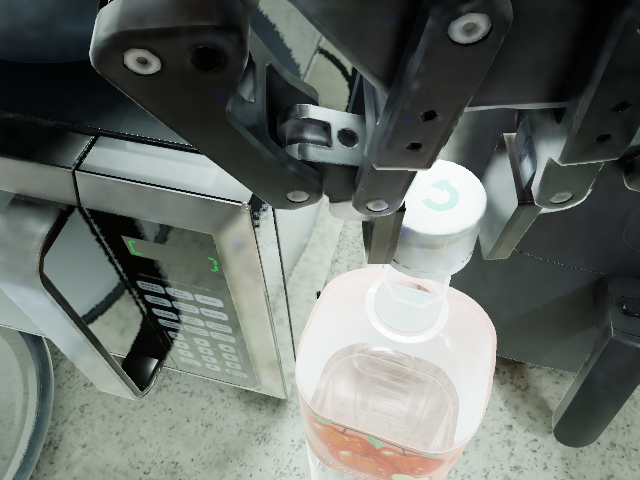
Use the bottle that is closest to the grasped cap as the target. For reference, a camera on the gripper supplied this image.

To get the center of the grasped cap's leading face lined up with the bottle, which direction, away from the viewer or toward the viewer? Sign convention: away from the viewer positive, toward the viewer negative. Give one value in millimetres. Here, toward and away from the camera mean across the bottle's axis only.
+2
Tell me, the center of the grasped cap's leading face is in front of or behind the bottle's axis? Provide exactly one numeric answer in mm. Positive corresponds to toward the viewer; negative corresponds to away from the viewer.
+2
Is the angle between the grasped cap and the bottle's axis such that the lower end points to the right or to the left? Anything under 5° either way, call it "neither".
neither
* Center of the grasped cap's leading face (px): (424,240)
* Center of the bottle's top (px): (416,277)
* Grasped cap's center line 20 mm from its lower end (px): (432,200)
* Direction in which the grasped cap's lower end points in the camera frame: [0.04, 0.58, 0.82]
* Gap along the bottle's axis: 26 mm
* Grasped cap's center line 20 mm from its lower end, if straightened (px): (434,200)
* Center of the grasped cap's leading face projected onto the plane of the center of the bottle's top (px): (414,281)
